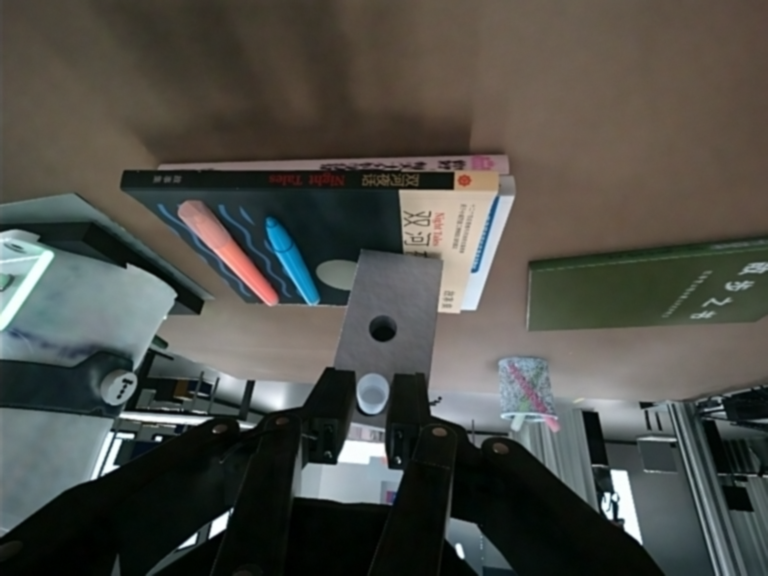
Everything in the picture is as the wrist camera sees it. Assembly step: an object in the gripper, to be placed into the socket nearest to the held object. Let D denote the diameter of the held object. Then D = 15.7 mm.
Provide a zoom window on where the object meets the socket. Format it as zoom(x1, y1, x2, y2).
zoom(330, 340, 430, 440)
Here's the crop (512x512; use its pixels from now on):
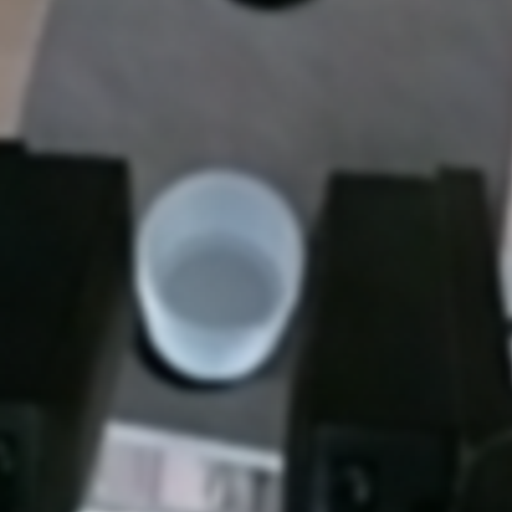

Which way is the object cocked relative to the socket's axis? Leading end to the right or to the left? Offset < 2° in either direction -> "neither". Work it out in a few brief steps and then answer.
Leading end at [216, 304]
30 mm back along its center line: [220, 256]
If it were straight, that would be at [197, 254]
The difference has a component of 22.8 px to the right
At about 10.64 px/mm, that's 22.8 / 10.64 = 2.1 mm
Its rear end leans asin(2.1 / 30) = 4° that way, so its leading end points to the left
Answer: left
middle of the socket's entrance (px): [200, 306]
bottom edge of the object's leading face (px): [215, 379]
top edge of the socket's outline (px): [202, 225]
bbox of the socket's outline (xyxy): [121, 225, 280, 390]
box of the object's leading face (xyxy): [146, 232, 286, 379]
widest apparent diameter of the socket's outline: 166 px
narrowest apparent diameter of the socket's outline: 157 px
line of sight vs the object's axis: 8°
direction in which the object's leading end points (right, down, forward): [-0.04, 0.44, 0.89]
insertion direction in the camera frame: [0.03, 0.45, 0.89]

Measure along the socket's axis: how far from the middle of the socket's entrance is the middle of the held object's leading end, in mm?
Hard to tell from nearly end-on: about 0 to 12 mm. A side view would help.
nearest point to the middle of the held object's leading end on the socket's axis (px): [199, 304]
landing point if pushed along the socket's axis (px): [217, 306]
